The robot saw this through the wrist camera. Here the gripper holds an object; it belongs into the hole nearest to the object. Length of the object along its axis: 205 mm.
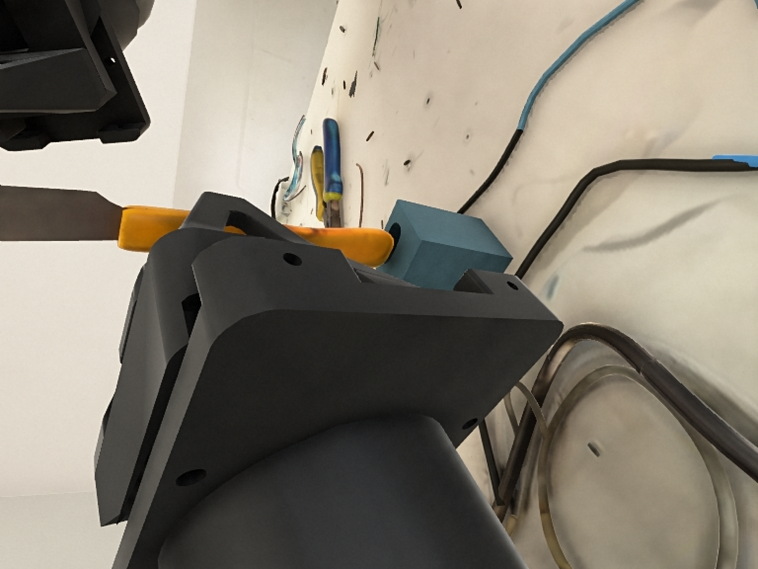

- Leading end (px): (386, 249)
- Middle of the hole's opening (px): (390, 243)
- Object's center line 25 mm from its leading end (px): (340, 246)
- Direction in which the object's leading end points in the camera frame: [0.75, 0.00, 0.67]
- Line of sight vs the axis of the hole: 64.7°
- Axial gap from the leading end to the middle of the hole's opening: 0.0013 m
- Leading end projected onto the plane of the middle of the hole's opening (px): (389, 250)
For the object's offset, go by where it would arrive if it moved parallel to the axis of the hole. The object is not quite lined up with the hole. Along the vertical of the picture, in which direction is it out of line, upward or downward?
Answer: Downward
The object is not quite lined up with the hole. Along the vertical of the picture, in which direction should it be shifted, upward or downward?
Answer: Upward
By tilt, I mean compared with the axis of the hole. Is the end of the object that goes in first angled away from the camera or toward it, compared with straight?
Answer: away
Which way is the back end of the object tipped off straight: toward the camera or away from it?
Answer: The back end is tipped toward the camera.
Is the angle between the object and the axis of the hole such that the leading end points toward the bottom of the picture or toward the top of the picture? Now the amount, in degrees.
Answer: Up, 4.2°
